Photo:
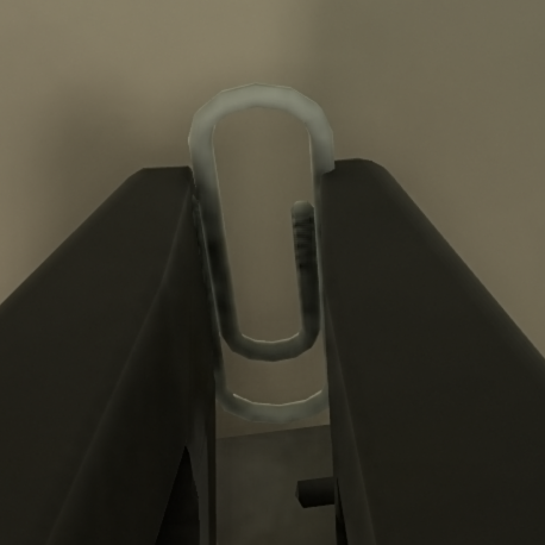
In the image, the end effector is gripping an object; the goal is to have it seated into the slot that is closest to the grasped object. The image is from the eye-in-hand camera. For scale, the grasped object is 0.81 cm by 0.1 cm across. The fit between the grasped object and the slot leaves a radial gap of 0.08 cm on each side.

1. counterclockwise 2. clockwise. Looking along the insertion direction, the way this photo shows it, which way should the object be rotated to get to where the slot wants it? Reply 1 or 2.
1
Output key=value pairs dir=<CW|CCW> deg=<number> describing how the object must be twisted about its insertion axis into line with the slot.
dir=CCW deg=7
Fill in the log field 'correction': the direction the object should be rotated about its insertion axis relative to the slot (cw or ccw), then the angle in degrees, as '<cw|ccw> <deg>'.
ccw 7
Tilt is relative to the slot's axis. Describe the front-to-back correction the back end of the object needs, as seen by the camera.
Leaning away from the camera
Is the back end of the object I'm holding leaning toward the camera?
Yes.
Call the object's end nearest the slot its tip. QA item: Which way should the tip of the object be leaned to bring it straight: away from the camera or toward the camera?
The tip should be leaned 19° toward the camera.
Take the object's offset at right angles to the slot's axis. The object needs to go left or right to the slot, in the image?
Right
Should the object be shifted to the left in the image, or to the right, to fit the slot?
It should be shifted to the right.
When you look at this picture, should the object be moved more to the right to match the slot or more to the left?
right
